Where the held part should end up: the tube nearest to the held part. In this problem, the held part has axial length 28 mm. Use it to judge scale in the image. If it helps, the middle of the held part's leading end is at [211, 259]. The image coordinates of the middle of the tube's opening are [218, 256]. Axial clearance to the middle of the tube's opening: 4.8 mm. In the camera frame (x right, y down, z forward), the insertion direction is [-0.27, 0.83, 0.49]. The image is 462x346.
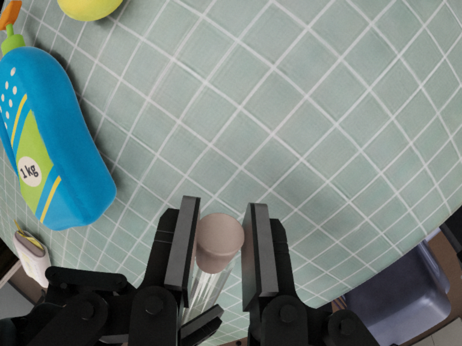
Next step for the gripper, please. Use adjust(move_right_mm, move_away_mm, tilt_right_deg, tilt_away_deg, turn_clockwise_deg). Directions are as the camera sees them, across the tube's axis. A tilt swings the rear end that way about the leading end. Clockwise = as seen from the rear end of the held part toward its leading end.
adjust(2.7, 7.4, 0, 14, 0)
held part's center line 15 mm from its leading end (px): [215, 246]
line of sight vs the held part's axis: 24 degrees
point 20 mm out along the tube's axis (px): [228, 231]
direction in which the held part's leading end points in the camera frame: [-0.20, 0.69, 0.69]
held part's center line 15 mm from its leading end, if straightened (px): [218, 240]
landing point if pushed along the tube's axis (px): [209, 265]
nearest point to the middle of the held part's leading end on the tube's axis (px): [220, 251]
